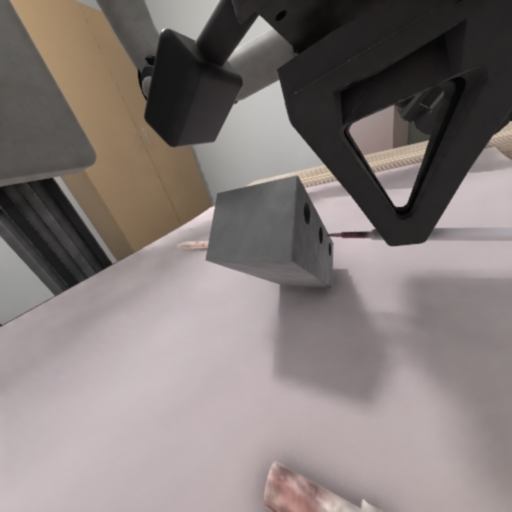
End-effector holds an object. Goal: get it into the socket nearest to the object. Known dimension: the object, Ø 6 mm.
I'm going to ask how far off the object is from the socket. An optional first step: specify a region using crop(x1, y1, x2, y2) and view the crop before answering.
crop(300, 180, 400, 280)
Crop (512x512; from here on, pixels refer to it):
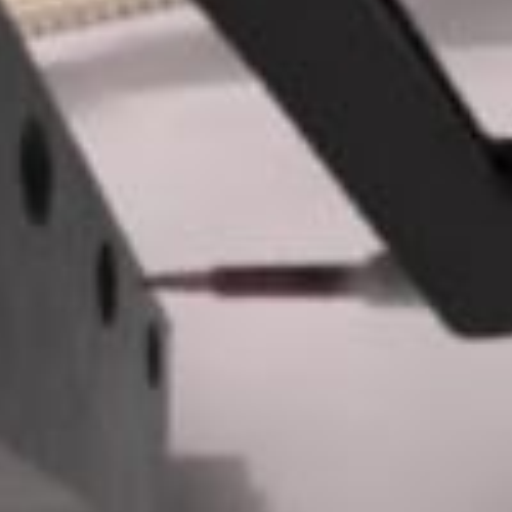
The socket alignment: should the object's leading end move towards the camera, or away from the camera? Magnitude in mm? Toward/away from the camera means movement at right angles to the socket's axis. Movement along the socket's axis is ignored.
Unclear from this view: somewhere between 2 mm towards and 11 mm away. I'd look again from closer, or from another side.
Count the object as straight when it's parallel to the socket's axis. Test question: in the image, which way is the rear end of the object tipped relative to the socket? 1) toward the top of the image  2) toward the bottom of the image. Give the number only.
2
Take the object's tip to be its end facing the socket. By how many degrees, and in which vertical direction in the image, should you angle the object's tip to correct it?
3° down
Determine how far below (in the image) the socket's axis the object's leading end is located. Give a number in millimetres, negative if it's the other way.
0
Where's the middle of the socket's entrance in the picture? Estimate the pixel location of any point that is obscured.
(107, 283)
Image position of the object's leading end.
(137, 281)
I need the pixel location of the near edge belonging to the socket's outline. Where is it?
(97, 284)
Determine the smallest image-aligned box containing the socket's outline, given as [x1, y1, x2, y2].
[97, 238, 116, 328]
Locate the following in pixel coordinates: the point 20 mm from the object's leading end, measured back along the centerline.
(338, 280)
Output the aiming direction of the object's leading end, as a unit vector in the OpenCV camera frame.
[-0.87, -0.05, 0.49]
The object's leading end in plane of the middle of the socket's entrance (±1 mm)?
No
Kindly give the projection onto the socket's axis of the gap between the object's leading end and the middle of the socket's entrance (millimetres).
4 mm
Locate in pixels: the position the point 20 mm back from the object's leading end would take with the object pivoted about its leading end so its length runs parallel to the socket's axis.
(338, 269)
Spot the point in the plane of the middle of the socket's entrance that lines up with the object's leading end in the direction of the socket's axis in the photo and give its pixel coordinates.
(103, 284)
